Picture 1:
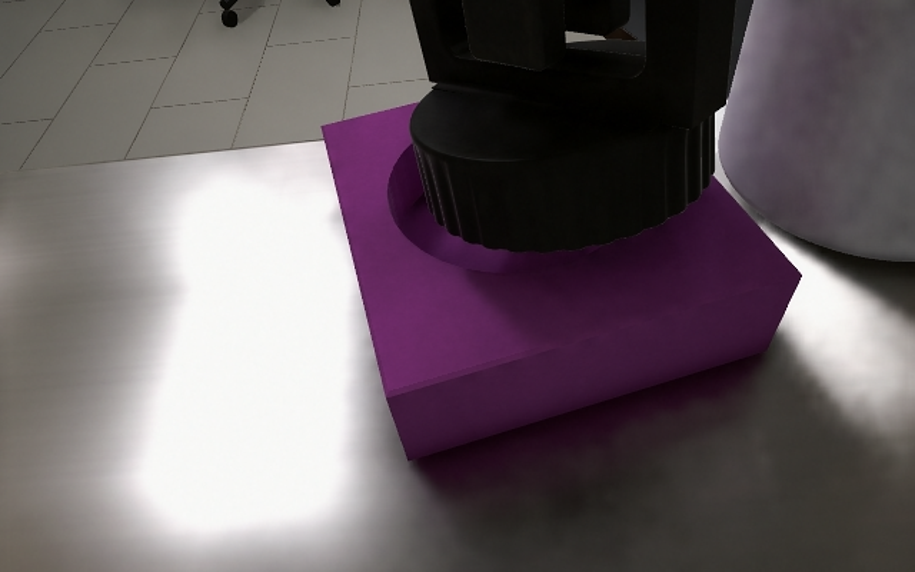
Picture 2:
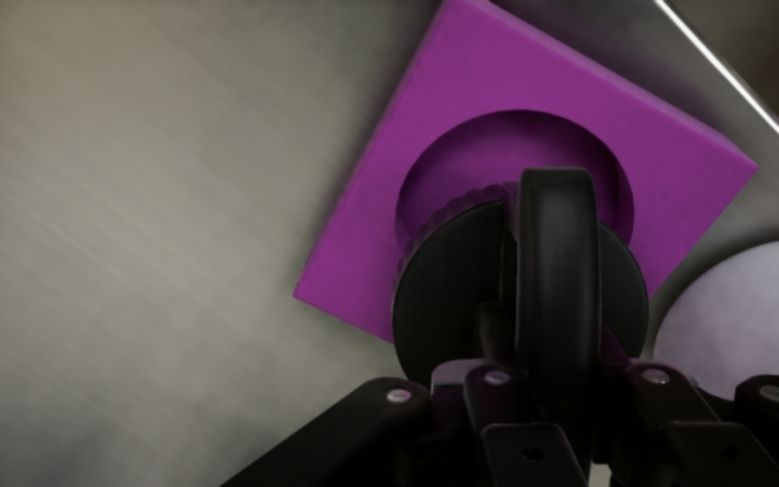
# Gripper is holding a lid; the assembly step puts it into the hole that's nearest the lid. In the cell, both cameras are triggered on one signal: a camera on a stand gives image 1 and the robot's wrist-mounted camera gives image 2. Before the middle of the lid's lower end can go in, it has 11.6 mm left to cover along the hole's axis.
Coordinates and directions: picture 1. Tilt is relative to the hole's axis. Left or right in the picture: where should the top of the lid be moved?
Right
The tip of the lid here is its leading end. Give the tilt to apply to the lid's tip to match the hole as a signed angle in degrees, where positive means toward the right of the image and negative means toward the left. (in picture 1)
-7°
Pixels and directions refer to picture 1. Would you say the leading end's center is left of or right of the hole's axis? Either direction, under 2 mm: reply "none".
right
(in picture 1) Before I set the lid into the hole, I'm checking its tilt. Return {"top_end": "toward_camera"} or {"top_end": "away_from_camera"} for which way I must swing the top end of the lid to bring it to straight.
{"top_end": "toward_camera"}
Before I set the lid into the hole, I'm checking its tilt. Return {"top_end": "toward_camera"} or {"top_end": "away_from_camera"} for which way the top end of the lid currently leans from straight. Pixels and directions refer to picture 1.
{"top_end": "away_from_camera"}
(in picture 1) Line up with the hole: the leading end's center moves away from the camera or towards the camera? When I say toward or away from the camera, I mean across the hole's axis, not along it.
away
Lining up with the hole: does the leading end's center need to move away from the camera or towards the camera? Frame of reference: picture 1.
away
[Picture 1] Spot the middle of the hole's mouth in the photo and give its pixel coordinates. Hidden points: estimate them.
[512, 178]
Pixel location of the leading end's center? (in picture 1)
[564, 173]
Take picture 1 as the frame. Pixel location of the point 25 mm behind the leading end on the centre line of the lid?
[552, 74]
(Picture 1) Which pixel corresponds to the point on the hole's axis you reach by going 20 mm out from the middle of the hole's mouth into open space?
[509, 116]
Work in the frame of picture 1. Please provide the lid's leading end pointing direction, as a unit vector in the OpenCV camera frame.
[0.20, 0.78, 0.59]
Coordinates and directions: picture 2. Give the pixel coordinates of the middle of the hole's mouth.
[512, 225]
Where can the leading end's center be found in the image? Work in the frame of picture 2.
[508, 298]
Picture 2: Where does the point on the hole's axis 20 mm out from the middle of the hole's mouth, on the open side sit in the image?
[518, 256]
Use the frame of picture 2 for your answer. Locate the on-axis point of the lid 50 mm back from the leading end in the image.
[543, 369]
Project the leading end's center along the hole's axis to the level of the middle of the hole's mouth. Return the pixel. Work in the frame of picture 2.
[506, 278]
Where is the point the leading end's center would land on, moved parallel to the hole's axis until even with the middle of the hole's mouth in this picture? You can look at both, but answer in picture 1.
[562, 208]
